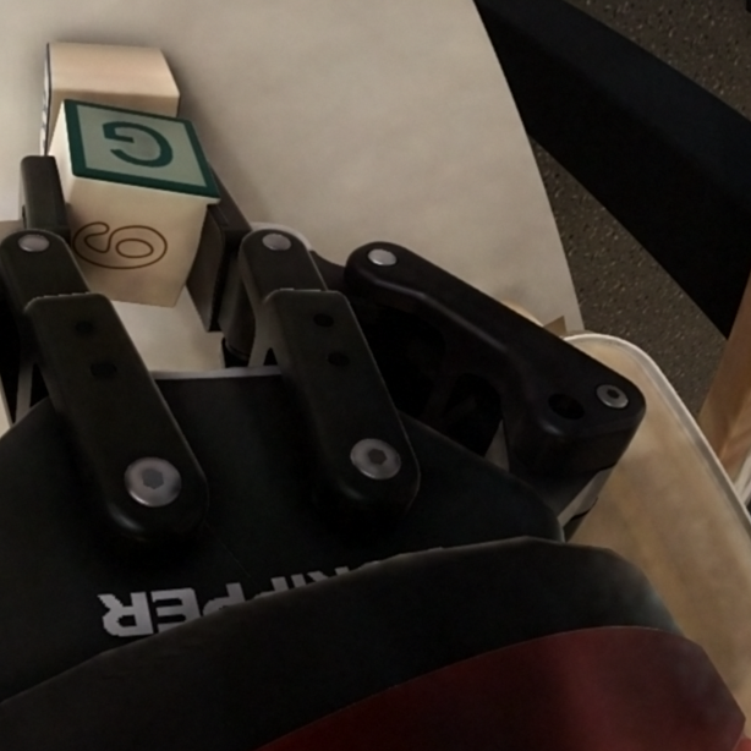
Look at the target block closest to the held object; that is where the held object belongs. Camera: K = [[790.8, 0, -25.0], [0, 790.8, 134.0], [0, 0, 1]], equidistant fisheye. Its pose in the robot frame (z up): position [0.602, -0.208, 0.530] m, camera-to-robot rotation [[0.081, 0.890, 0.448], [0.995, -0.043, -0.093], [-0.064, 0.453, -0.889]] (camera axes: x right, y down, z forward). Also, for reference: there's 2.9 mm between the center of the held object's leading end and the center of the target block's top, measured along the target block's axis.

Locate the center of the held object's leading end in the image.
(112, 164)
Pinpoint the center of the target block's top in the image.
(109, 150)
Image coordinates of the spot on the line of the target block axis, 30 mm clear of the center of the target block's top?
(122, 222)
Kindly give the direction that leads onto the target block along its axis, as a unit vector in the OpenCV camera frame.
[0.06, -0.45, 0.89]
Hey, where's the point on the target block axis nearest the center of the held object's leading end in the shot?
(110, 156)
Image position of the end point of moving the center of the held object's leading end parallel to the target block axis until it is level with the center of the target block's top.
(110, 157)
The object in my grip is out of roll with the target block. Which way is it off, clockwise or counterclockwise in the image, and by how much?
Clockwise, by 8°.
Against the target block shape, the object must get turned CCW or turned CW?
CCW
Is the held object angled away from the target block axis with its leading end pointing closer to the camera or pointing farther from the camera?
closer
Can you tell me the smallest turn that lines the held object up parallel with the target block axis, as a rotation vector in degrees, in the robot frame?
[1, -4, 0]
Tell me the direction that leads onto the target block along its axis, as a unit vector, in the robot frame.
[0.00, 0.00, -1.00]
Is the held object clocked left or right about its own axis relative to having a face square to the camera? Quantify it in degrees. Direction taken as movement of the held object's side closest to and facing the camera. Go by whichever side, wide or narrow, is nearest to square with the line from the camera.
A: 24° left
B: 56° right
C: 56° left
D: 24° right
D
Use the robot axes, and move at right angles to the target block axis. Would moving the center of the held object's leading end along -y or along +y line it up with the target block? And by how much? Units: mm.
0 mm
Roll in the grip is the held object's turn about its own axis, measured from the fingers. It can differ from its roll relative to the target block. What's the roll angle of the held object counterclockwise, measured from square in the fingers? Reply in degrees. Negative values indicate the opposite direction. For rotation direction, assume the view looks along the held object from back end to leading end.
-8
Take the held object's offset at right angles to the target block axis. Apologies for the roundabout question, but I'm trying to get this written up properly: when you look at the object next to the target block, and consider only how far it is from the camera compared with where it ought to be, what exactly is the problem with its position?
It's too far from the camera
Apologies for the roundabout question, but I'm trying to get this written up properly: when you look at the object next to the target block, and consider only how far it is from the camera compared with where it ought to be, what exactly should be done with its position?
Move it closer to the camera
